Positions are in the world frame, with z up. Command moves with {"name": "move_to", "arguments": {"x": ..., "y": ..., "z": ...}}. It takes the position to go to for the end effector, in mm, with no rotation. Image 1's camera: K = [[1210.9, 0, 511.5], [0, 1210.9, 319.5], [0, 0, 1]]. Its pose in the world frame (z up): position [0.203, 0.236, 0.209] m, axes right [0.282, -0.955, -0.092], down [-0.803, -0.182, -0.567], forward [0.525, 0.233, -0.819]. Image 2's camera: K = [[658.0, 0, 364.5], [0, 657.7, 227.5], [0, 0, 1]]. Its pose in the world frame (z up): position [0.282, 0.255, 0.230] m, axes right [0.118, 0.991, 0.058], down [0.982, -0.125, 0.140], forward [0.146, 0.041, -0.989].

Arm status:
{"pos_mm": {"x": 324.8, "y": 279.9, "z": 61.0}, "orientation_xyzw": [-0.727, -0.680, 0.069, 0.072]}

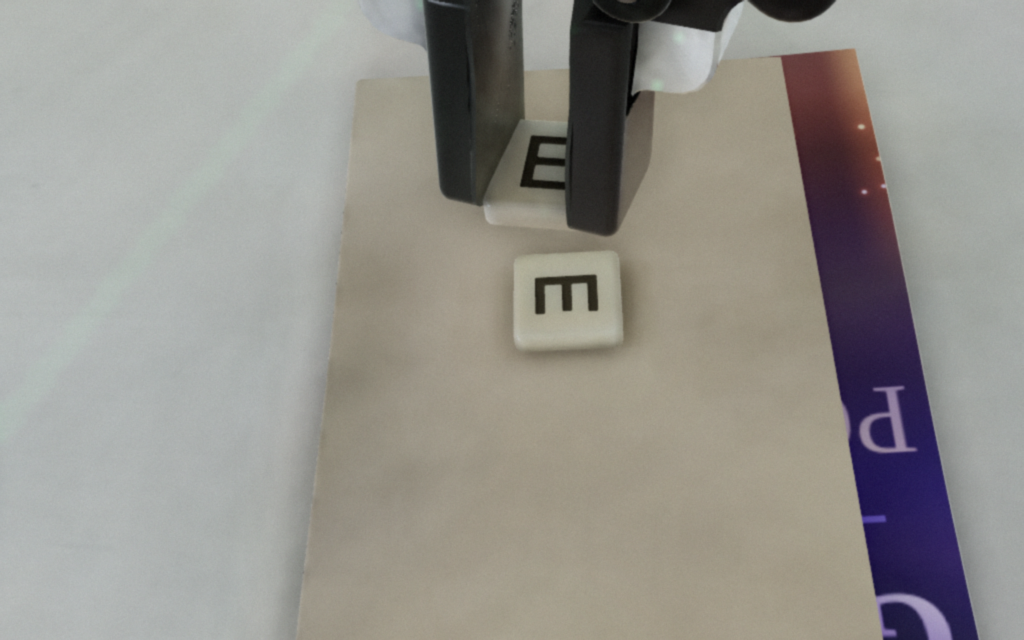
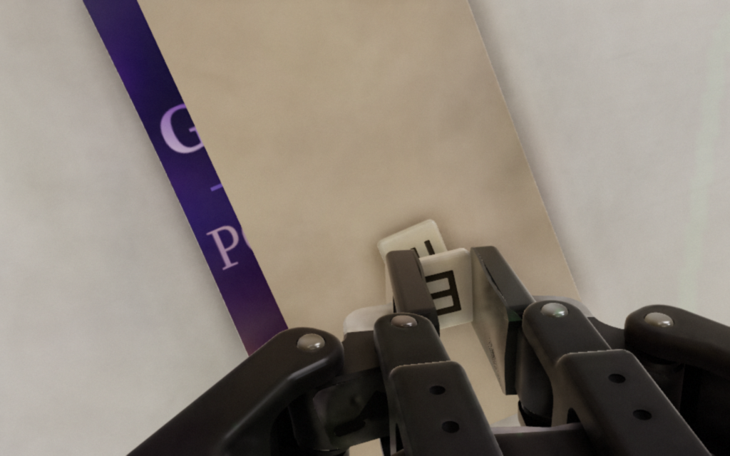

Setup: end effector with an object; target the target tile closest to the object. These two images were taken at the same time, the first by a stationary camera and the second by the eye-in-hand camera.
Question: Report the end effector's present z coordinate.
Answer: 61.0 mm
